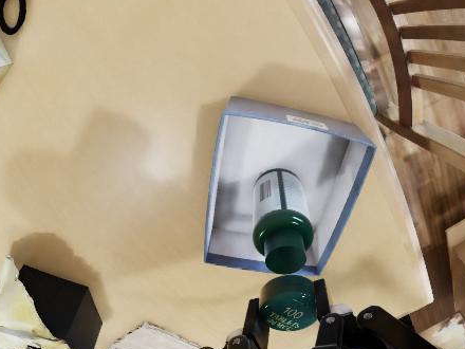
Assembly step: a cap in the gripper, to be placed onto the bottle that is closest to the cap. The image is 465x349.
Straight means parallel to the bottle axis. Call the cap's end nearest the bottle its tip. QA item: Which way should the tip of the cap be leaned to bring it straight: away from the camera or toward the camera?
The tip should be leaned 5° toward the camera.
